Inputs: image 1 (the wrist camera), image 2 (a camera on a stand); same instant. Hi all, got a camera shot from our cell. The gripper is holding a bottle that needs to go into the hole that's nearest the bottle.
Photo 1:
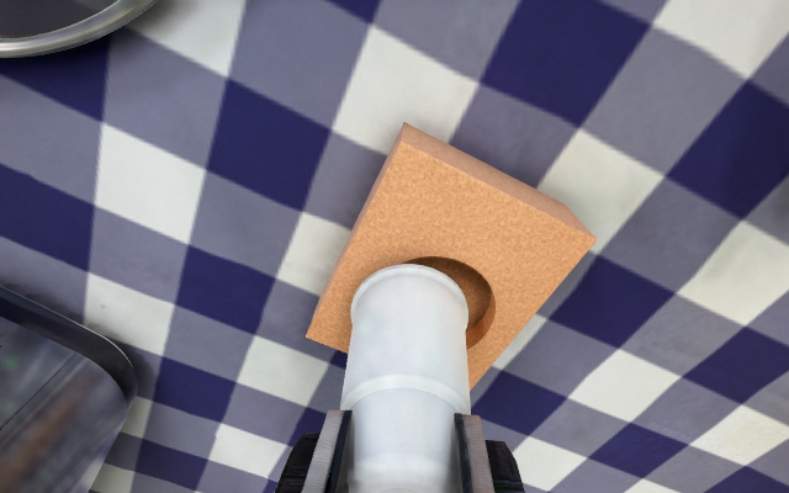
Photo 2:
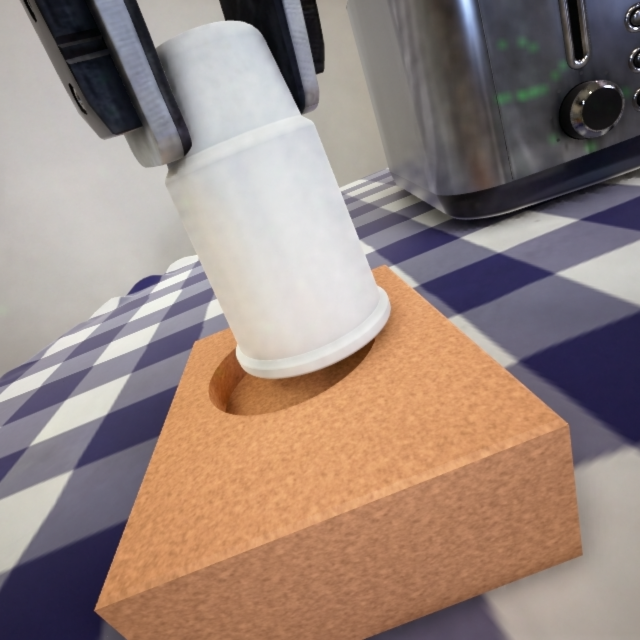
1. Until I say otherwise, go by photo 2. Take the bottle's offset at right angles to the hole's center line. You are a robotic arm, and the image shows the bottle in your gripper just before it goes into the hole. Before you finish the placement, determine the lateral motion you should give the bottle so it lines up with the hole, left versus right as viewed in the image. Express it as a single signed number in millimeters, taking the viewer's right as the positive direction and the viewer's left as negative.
-8 mm
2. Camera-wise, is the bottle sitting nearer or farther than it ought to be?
farther
